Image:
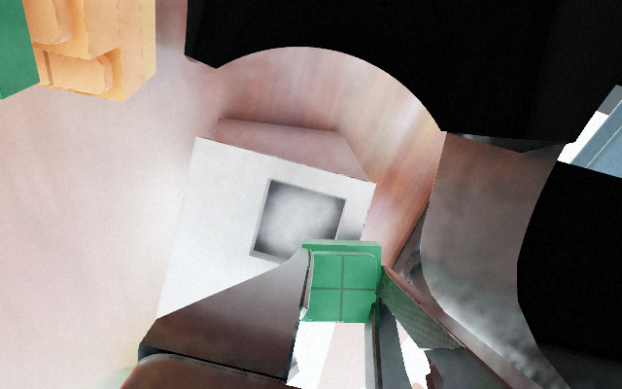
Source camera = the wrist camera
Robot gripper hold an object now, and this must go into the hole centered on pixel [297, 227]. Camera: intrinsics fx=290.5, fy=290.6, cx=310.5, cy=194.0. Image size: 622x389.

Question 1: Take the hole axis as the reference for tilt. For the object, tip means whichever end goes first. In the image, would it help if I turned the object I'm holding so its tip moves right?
Yes
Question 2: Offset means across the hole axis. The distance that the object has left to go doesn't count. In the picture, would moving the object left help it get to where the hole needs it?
Yes
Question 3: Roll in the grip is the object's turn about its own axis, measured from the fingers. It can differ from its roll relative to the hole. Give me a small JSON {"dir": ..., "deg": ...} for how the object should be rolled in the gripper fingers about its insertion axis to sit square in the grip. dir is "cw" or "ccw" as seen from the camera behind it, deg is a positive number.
{"dir": "cw", "deg": 12}
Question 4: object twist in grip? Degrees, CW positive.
-12°
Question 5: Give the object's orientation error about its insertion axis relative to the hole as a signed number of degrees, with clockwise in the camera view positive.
-13°
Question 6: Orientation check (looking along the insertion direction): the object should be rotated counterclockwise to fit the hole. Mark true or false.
False
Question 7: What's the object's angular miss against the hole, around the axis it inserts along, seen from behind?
13 degrees counterclockwise
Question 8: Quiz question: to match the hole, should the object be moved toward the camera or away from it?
Toward it
